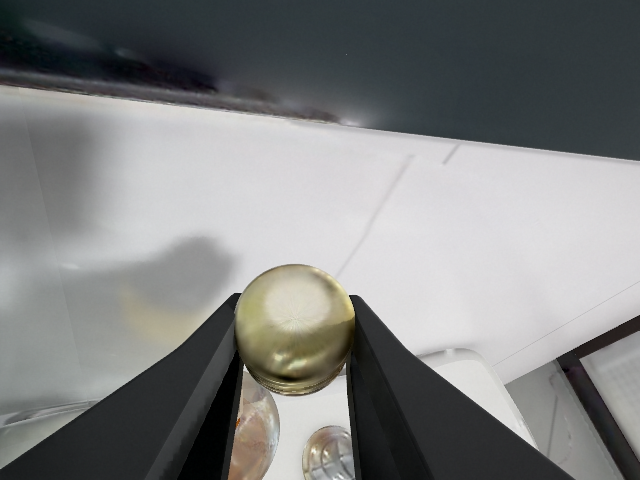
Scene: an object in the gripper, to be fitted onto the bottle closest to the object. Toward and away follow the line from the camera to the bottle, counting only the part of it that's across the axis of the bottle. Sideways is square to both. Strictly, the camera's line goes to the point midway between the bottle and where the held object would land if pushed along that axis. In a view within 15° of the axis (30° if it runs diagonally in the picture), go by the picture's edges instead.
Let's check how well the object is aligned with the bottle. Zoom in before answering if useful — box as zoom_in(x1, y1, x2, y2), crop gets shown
zoom_in(130, 220, 390, 480)
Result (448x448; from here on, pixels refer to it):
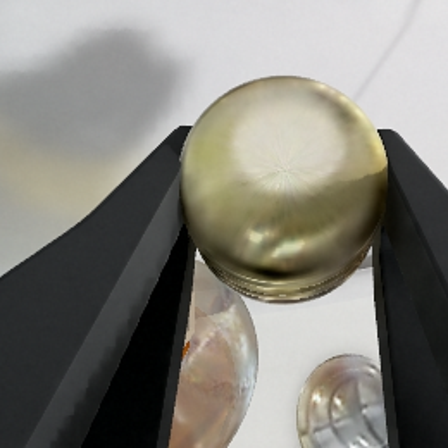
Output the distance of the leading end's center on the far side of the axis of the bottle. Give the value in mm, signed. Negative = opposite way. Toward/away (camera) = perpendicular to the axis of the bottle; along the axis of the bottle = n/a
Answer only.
-3.1
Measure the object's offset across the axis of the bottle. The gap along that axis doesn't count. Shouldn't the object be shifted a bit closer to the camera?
No
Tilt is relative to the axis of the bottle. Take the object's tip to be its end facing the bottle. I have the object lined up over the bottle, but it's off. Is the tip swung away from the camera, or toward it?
Away from the camera.
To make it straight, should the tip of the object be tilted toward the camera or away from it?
The tip should be tilted 17° toward the camera.
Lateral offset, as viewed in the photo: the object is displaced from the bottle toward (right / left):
Right
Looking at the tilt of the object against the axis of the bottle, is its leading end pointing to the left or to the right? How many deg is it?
Right, 9°
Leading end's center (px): (285, 206)
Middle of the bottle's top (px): (149, 313)
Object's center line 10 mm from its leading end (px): (286, 189)
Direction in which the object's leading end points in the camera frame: [-0.07, 0.44, 0.89]
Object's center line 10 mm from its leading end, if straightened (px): (305, 177)
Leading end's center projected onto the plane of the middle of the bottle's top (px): (182, 350)
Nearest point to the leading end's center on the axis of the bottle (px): (232, 152)
